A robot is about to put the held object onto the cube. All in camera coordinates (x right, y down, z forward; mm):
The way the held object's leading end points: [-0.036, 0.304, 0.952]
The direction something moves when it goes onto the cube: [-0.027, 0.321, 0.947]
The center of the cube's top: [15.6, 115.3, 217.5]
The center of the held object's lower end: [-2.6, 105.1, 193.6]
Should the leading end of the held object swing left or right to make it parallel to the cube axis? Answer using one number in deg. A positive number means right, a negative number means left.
0.5

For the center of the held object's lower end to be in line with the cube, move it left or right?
right

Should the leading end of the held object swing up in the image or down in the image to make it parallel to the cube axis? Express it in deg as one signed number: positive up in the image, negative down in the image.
-1.0

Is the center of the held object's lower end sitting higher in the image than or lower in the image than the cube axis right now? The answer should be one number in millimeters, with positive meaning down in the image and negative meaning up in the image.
-2
